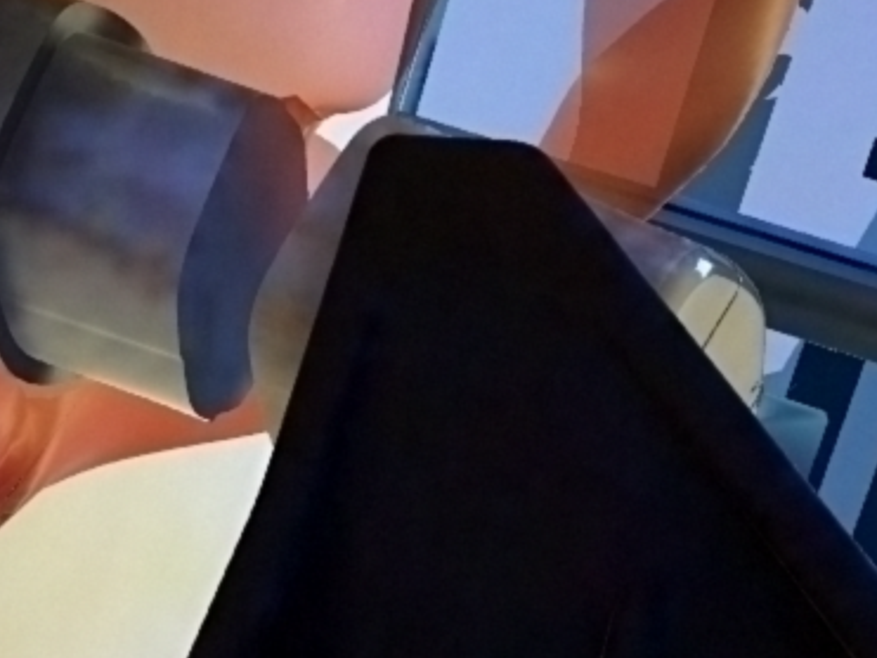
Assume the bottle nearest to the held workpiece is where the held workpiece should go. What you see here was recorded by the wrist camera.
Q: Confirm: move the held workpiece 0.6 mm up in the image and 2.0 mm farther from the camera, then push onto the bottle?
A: Not yet. That move goes the wrong way. Swing the held workpiece's rear end 6 degrees up in the image and 17 degrees farther from the camera, pivoting on its leading end. Shift the held workpiece 0.6 mm up in the image and 2.0 mm closer to the camera. Then slide it straight on.
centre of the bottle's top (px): (249, 268)
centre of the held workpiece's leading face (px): (390, 324)
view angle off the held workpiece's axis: 66 degrees
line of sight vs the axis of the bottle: 77 degrees
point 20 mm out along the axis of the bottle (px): (476, 346)
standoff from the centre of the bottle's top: 12.5 mm
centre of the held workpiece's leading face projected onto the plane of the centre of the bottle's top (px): (252, 277)
